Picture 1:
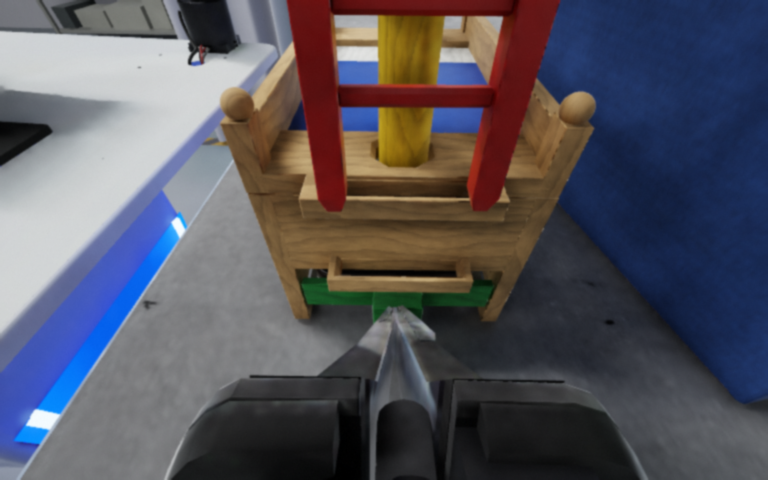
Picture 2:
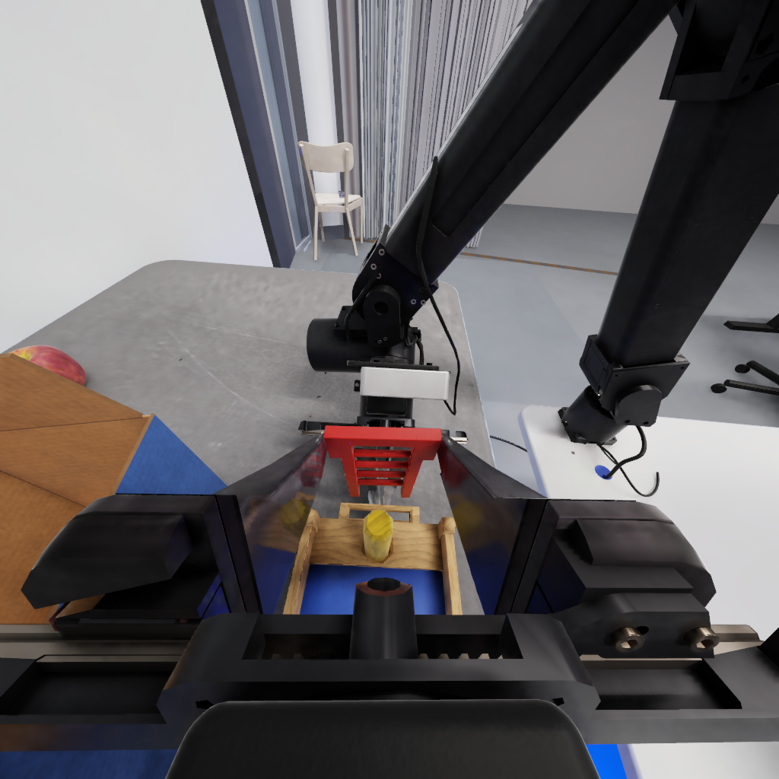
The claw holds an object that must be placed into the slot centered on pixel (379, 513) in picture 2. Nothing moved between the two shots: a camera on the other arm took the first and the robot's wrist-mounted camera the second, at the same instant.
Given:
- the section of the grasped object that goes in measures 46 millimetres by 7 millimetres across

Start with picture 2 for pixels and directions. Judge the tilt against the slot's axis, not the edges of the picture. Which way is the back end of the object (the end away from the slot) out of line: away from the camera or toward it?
Toward it

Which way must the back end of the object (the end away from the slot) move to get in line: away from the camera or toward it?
Away from the camera

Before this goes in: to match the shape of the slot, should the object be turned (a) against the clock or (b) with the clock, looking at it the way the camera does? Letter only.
b

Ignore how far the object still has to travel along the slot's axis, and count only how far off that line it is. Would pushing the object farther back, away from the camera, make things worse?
Yes
